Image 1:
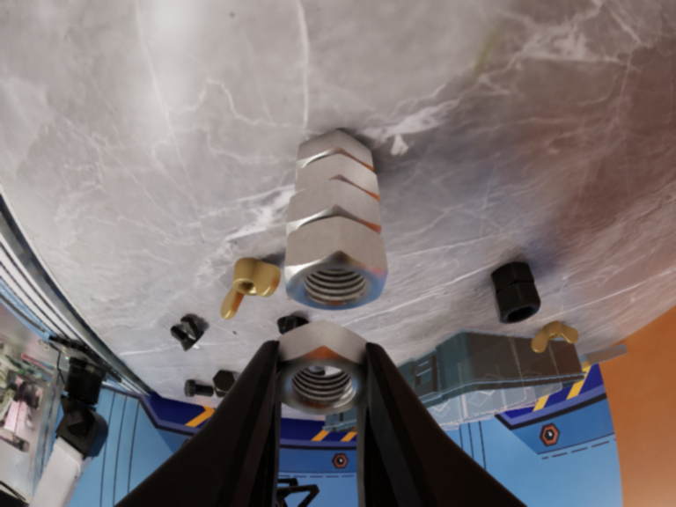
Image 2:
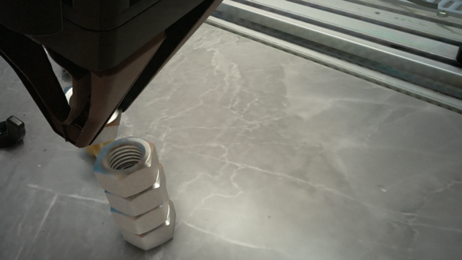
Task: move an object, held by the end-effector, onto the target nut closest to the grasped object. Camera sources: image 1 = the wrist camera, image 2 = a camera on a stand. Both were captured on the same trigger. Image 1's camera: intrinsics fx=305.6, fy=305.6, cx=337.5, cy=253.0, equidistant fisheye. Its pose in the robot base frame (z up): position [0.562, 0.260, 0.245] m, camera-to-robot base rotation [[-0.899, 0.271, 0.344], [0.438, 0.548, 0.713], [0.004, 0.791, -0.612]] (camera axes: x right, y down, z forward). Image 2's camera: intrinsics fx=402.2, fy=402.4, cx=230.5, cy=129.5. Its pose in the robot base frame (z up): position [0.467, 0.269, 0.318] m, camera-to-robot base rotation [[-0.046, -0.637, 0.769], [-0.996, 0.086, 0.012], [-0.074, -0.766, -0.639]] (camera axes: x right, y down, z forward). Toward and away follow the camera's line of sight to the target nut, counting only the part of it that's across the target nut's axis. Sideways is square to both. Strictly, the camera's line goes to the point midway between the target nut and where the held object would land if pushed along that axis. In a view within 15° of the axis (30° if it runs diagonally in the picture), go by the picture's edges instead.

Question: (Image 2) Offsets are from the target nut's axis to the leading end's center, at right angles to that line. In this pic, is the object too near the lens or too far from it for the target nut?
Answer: Too far

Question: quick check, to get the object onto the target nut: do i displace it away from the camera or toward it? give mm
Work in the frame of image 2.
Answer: toward the camera, 14.8 mm

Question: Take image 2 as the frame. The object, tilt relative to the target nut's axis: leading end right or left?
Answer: Left

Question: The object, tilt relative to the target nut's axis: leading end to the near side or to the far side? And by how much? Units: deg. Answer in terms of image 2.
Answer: Far side, 22°

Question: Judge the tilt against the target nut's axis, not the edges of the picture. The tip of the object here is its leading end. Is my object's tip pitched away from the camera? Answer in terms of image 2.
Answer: Yes.
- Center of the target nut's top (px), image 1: (334, 289)
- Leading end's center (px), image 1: (321, 355)
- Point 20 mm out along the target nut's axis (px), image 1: (334, 373)
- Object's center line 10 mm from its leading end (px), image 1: (321, 383)
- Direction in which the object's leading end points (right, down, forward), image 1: [-0.03, -0.42, 0.90]
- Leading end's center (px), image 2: (89, 121)
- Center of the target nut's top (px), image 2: (124, 154)
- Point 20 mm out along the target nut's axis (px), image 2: (111, 116)
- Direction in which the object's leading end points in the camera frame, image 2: [-0.34, 0.57, 0.74]
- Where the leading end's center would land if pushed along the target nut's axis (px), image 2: (97, 140)
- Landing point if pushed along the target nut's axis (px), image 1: (322, 320)

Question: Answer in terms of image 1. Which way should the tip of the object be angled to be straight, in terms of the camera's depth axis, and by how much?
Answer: Toward the camera, 27°

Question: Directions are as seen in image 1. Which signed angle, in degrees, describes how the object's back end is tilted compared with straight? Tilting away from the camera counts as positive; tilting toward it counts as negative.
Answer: -27°
